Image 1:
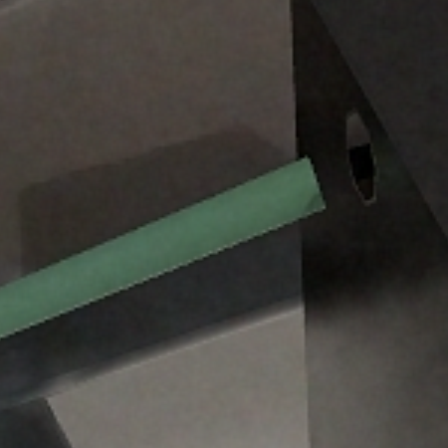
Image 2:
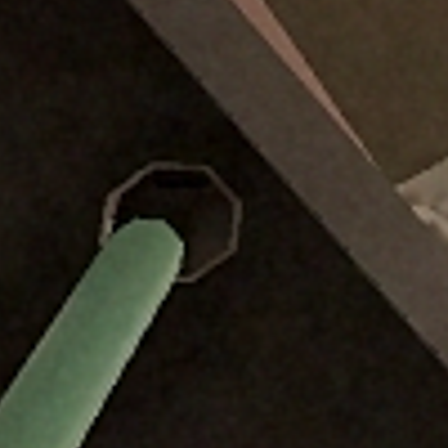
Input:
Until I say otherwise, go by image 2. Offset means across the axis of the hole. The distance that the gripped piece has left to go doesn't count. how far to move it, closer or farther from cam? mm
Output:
closer, 1.2 mm
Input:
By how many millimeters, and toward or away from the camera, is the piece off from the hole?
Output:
1.2 mm away from the camera.
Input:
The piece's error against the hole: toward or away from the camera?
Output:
Away
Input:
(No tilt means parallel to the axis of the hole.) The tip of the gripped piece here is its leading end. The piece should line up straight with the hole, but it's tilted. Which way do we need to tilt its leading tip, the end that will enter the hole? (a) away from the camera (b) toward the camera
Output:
a
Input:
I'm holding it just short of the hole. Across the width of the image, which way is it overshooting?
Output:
To the left.
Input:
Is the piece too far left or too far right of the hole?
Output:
left
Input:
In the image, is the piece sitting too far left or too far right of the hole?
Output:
Left
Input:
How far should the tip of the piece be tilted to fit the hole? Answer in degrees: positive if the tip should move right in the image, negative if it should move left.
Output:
-8°
